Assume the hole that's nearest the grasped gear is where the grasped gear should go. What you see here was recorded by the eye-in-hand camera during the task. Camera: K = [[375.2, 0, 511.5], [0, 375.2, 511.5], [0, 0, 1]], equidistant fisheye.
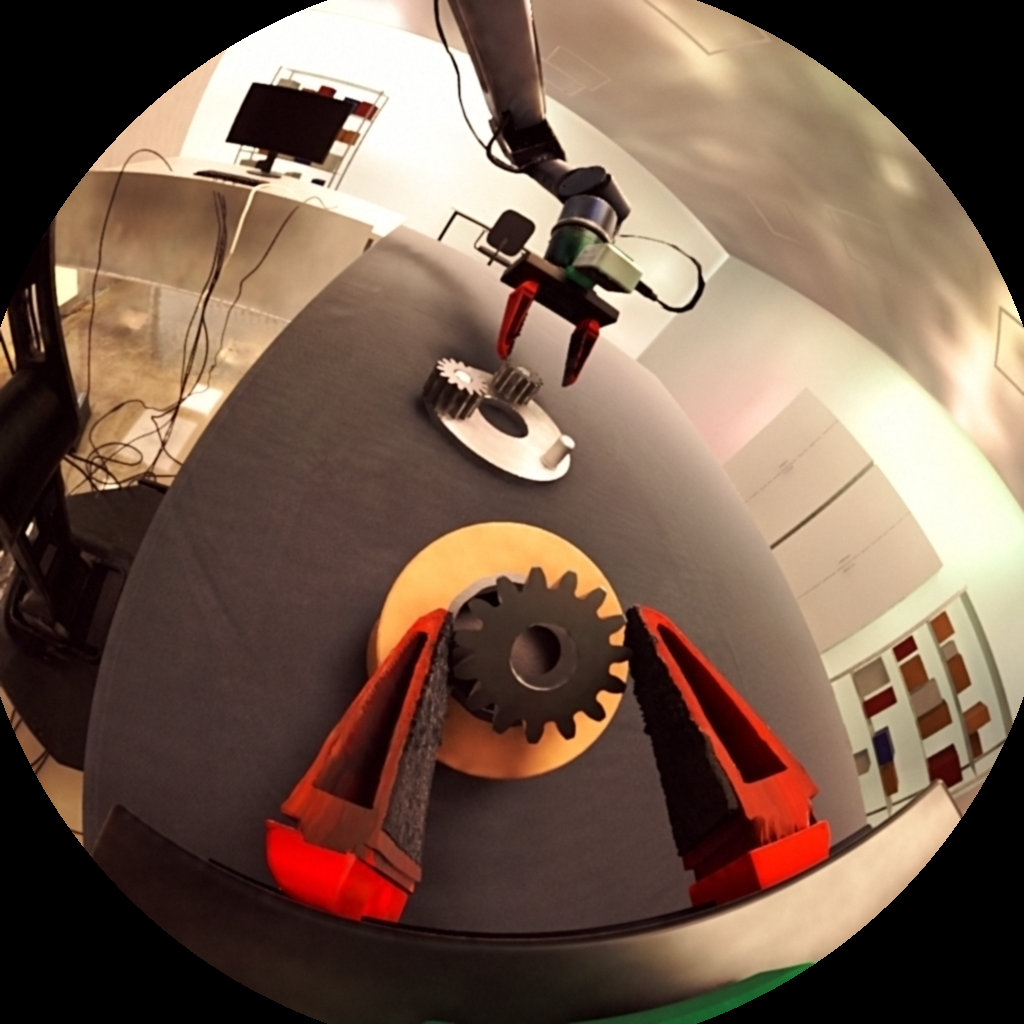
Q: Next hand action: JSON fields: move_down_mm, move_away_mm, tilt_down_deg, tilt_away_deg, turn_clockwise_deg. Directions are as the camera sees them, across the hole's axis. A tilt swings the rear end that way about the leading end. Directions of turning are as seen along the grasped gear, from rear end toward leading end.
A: {"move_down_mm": -1.4, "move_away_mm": -2.8, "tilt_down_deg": -4, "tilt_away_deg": 17, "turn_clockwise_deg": 0}
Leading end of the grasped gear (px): (535, 650)
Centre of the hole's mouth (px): (516, 648)
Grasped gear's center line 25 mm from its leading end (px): (544, 656)
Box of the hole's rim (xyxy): [447, 581, 578, 715]
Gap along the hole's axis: 8.3 mm
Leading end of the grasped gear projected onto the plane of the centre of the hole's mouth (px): (525, 651)
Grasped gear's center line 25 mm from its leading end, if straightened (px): (574, 644)
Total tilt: 18 degrees
